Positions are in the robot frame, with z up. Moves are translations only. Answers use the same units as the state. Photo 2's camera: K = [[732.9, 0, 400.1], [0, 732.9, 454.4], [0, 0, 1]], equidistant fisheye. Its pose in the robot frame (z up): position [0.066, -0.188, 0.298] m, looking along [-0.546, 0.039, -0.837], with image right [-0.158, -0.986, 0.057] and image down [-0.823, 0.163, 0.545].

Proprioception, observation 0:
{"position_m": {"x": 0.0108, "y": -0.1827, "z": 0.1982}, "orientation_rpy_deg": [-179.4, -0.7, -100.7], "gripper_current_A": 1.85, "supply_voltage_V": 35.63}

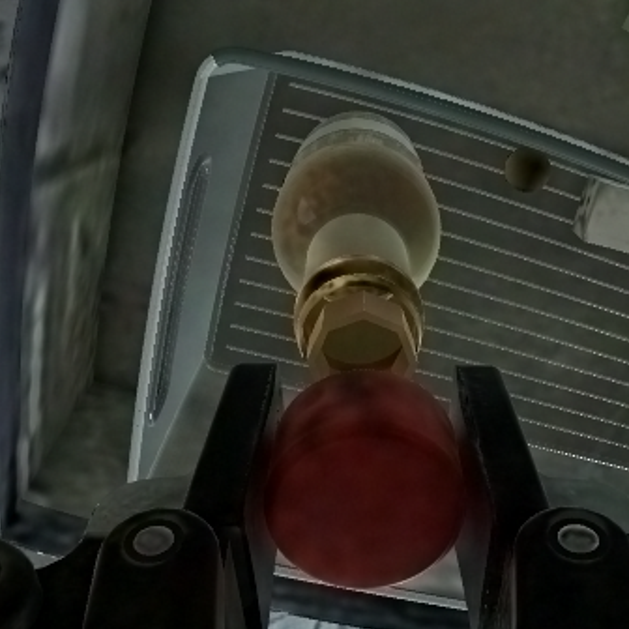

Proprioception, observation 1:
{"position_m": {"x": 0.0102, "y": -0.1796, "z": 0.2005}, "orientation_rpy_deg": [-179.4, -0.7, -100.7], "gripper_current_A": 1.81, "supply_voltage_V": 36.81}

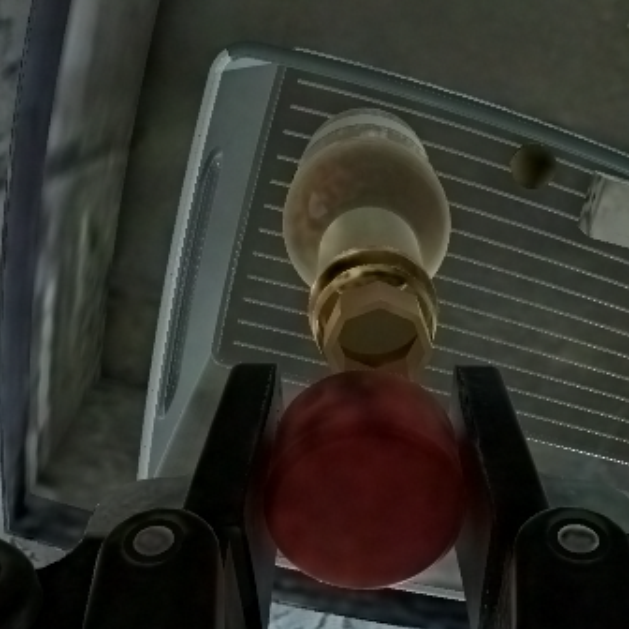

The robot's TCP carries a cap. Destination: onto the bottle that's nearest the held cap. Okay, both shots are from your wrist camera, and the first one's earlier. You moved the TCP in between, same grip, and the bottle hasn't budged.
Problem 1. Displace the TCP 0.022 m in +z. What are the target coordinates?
{"x": 0.0102, "y": -0.1796, "z": 0.2225}

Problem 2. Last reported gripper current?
1.81 A
